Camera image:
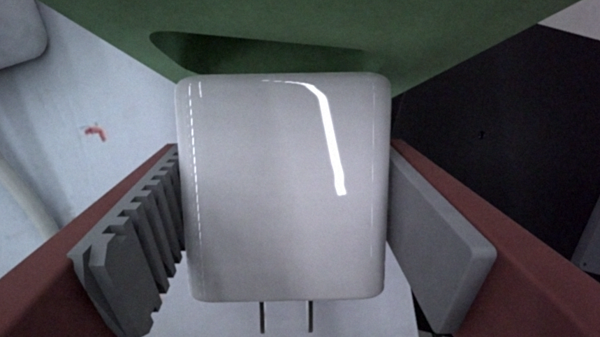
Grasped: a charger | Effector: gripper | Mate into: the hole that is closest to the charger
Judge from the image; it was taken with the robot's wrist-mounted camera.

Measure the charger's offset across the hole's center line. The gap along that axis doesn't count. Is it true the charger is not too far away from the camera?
Yes

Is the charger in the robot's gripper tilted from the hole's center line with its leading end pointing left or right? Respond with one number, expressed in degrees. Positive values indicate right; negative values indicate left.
-7

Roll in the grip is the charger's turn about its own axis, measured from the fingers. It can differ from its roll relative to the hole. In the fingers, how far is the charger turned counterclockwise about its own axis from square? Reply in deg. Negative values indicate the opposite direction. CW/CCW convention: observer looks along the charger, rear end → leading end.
0

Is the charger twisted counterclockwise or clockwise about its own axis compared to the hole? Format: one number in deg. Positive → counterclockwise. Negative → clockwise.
-1

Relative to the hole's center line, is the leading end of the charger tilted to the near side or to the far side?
Far side

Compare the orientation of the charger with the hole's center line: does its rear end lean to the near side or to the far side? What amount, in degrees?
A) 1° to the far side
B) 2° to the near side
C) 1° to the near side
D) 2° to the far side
B

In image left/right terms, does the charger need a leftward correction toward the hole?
Yes

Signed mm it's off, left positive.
-4 mm

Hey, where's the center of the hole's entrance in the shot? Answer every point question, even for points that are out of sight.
(269, 66)

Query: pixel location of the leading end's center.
(282, 87)

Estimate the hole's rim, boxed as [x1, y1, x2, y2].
[150, 31, 383, 88]

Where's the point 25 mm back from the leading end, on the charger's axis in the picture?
(284, 188)

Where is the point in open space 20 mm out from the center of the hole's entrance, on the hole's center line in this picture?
(262, 146)

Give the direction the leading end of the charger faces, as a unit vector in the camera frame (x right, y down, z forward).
[-0.02, -0.99, -0.14]

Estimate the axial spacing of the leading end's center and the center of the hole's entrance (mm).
5

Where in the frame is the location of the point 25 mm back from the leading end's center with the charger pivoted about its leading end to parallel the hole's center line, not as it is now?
(273, 188)

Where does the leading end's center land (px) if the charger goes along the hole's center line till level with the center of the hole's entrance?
(284, 64)

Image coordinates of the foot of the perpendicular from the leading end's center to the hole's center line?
(267, 89)
